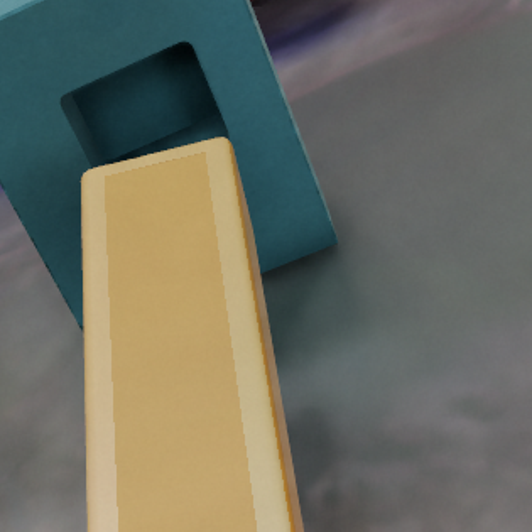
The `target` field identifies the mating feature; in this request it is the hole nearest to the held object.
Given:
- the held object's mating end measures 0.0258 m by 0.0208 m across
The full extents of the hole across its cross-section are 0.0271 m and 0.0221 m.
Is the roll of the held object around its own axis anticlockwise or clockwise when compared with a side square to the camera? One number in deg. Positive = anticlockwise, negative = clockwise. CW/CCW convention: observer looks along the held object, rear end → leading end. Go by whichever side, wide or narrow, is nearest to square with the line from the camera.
9
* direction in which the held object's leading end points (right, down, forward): [-0.04, -0.75, 0.66]
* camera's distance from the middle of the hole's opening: 25.3 cm
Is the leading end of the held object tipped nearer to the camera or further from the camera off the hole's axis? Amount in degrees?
9° nearer
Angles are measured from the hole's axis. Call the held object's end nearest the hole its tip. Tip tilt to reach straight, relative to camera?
9° away from the camera.
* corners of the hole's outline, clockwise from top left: (56, 97), (189, 37), (232, 141), (105, 195)
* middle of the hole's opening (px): (145, 120)
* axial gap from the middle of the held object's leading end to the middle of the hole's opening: 33.7 mm
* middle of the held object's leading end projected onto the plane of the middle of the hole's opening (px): (159, 118)
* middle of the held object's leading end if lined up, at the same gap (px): (152, 201)
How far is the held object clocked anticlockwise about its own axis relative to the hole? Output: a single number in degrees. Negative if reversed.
-9
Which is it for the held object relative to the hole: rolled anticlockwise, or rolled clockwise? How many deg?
9° clockwise
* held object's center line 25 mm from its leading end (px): (176, 293)
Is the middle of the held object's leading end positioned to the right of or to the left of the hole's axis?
right
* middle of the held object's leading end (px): (167, 199)
